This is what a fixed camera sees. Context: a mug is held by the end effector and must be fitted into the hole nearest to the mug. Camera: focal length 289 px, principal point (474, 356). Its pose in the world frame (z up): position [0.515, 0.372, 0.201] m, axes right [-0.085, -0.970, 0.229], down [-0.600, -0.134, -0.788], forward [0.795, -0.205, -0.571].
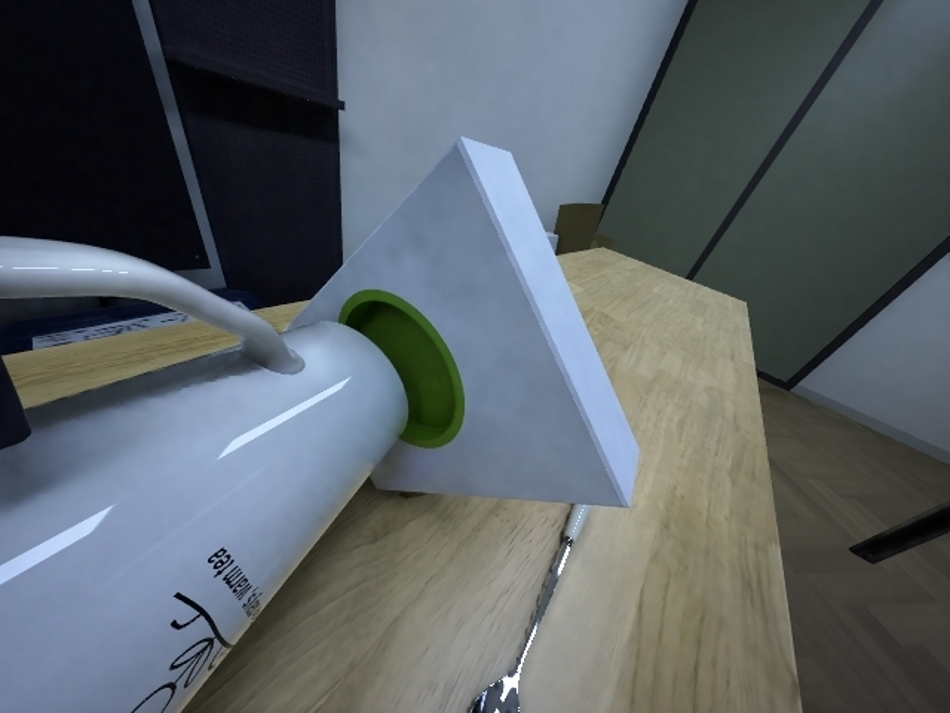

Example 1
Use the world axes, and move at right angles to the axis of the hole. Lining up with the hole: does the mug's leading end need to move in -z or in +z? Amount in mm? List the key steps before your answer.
Move down in the image ≈ 5.5 mm, along [-0.48, -0.61, -0.63]
Move away from the camera ≈ -22.8 mm, along [0.39, 0.49, -0.78]
z: 5.5 × -0.63 + -22.8 × -0.78 = 14.3 mm
Answer: +z, 14.3 mm
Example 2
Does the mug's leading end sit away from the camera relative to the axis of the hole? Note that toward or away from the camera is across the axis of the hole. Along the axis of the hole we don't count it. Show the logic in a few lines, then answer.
Leading end at (351, 386), hole at (393, 375)
Gap along the axis ≈ 8.4 mm
Pushed straight in, it lands at (365, 378)
Its miss has a component of 25.1 px away from the camera
Scale that way ≈ 1.1 px/mm
Offset = 25.1 / 1.1 = 22.8 mm
Answer: Yes
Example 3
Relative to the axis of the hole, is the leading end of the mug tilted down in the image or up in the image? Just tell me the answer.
Up
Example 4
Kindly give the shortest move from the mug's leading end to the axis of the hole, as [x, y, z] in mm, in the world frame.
[-11.6, -14.5, 14.3]
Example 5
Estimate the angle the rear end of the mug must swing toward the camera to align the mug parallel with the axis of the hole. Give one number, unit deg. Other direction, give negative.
-8
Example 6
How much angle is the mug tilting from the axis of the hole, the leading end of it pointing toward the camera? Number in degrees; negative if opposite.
-8
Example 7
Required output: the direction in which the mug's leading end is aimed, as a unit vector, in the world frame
[0.87, -0.48, -0.05]
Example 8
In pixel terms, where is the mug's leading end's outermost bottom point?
(391, 439)
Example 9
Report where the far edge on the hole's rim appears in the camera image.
(360, 393)
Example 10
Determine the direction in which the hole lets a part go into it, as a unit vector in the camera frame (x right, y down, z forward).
[0.54, -0.39, 0.75]
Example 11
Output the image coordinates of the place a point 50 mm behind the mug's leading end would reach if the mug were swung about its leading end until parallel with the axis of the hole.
(234, 449)
